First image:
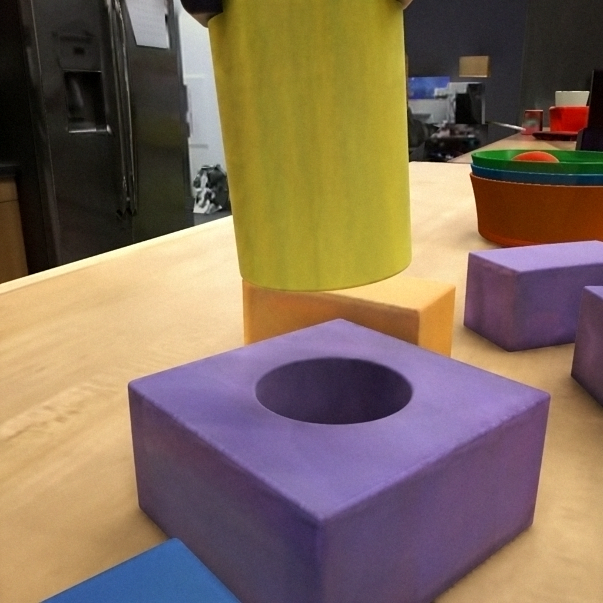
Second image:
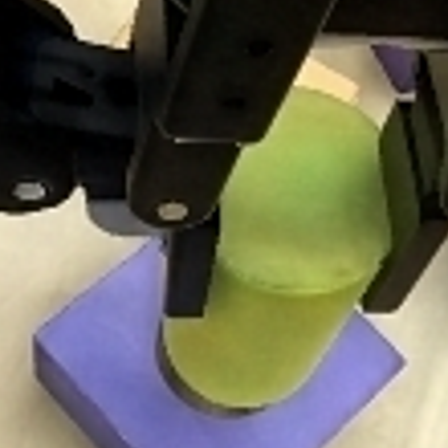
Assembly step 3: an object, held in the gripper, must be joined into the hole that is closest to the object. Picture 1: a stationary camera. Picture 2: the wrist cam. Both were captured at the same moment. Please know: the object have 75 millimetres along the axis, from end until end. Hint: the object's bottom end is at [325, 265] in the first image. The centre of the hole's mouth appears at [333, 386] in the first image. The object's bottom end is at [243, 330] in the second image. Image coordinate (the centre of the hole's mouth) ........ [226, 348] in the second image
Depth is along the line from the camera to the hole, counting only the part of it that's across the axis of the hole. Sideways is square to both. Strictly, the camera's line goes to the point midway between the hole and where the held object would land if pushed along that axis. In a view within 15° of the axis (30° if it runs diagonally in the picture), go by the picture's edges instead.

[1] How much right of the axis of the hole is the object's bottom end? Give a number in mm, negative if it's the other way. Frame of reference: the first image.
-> -2
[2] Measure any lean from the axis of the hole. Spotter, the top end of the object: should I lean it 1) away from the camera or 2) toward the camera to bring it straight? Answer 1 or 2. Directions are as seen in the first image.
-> 1
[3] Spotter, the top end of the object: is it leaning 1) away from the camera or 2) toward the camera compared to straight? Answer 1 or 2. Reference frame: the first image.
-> 2
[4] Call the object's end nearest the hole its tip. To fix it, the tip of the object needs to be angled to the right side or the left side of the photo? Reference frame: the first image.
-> It needs to be angled to the left side.
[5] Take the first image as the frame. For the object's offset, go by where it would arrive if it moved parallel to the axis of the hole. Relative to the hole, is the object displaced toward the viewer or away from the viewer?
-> Toward the viewer
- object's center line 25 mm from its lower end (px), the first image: [316, 151]
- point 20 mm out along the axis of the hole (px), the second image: [241, 322]
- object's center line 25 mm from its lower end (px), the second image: [257, 293]
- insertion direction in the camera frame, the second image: [-0.04, 0.35, 0.94]
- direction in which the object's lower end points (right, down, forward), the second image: [0.05, 0.32, 0.95]
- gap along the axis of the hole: 33 mm
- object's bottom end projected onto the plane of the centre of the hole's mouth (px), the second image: [218, 371]
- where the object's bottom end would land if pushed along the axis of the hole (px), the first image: [324, 398]
